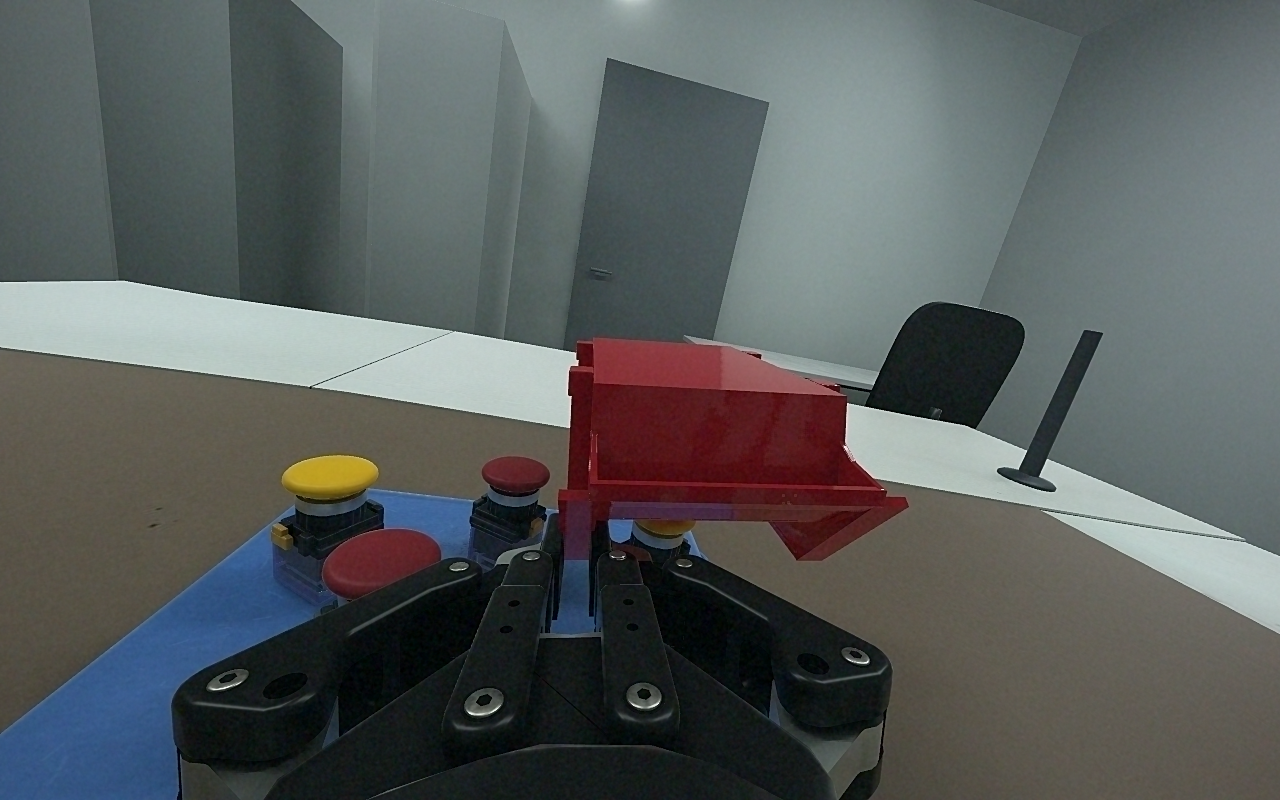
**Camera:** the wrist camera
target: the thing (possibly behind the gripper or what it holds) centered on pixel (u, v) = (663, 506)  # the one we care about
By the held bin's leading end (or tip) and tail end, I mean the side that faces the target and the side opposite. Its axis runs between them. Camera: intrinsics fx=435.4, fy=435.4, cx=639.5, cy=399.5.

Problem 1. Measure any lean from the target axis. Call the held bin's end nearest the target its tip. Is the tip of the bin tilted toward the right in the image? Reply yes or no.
yes
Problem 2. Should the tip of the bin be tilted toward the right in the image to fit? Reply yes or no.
no
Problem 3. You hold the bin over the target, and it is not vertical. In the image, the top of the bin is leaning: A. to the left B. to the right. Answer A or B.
A
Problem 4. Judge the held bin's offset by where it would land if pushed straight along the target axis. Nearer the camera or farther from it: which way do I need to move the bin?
Nearer the camera.
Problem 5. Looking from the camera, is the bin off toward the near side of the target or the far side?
Far side
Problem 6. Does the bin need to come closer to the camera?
Yes.
